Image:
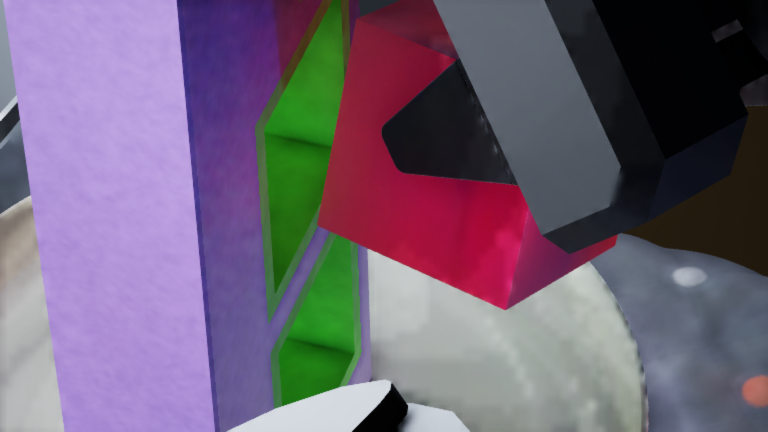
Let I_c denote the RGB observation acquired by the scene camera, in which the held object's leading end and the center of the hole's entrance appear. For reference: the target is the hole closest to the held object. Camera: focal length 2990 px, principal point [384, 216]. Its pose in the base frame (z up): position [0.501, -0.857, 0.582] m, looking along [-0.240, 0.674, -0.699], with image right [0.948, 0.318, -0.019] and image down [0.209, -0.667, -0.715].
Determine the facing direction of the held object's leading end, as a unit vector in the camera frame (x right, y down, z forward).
[-0.82, -0.37, 0.43]
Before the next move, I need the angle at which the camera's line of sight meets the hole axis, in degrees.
74°
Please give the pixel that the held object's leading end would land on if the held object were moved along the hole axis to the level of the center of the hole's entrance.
[313, 78]
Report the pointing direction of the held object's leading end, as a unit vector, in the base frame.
[-0.96, 0.28, -0.02]
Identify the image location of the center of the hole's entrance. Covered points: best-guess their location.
[307, 140]
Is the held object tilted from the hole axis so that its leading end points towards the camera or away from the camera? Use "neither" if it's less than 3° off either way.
Away
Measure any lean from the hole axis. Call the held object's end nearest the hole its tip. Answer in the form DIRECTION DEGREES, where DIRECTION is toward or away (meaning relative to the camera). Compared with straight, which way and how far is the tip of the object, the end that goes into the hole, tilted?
away 12
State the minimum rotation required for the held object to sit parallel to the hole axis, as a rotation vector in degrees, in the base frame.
[0, 1, 16]
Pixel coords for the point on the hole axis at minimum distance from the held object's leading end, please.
[388, 157]
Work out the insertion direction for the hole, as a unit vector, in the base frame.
[-1.00, 0.00, 0.00]
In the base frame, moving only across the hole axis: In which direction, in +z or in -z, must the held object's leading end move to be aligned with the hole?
-z
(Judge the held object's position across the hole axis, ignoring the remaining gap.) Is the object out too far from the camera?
No
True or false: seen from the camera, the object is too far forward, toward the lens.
True
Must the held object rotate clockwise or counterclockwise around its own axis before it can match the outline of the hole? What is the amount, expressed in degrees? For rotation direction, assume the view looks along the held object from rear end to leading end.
Counterclockwise, 22°
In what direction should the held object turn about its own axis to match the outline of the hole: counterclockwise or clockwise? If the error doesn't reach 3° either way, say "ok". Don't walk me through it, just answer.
Counterclockwise
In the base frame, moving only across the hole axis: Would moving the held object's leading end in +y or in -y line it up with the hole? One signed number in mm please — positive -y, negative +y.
+5.5
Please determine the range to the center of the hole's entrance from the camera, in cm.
68.1 cm
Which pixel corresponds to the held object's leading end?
[395, 95]
